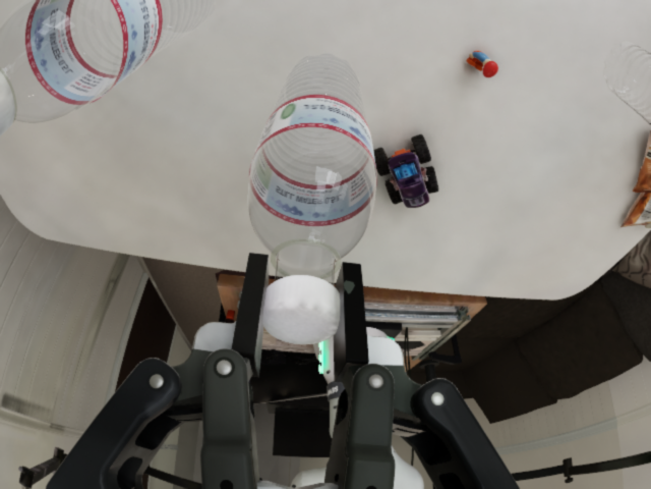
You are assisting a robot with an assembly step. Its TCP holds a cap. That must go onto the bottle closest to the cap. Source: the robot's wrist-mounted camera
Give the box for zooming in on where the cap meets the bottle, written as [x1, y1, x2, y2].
[250, 230, 370, 350]
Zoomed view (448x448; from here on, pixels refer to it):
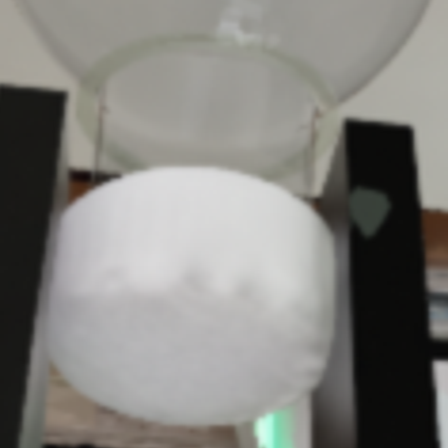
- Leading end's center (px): (194, 260)
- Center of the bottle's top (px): (201, 202)
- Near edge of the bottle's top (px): (205, 139)
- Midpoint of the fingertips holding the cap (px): (201, 171)
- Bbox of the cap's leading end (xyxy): [51, 163, 338, 341]
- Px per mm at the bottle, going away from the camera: 5.1
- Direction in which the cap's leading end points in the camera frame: [-0.01, -0.67, 0.75]
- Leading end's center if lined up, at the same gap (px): (197, 253)
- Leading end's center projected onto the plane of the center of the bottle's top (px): (197, 210)
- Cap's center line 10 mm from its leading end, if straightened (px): (188, 353)

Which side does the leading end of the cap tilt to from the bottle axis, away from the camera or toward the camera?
Away

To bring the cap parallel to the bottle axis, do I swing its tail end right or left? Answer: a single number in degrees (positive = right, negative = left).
-1

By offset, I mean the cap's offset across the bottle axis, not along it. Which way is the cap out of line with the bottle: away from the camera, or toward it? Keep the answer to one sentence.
It is out of line away from the camera.
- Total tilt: 10 degrees
